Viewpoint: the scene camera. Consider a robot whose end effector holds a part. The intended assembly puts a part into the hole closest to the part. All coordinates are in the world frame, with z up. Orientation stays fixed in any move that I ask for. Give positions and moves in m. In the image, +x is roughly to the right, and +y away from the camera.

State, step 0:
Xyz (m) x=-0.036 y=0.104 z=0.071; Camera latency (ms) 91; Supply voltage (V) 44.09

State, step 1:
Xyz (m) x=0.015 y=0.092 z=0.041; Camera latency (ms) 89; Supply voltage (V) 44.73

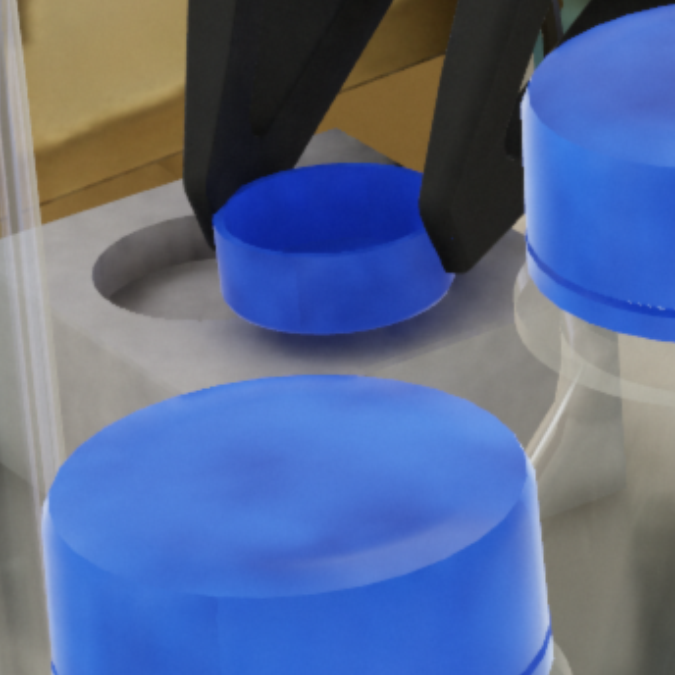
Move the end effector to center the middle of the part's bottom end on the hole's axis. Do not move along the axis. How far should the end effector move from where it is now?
x=-0.017 y=0.014 z=0.000
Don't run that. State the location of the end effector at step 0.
x=-0.036 y=0.104 z=0.071
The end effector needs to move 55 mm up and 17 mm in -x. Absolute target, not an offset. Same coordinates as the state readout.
x=-0.002 y=0.092 z=0.096
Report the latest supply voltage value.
44.73 V
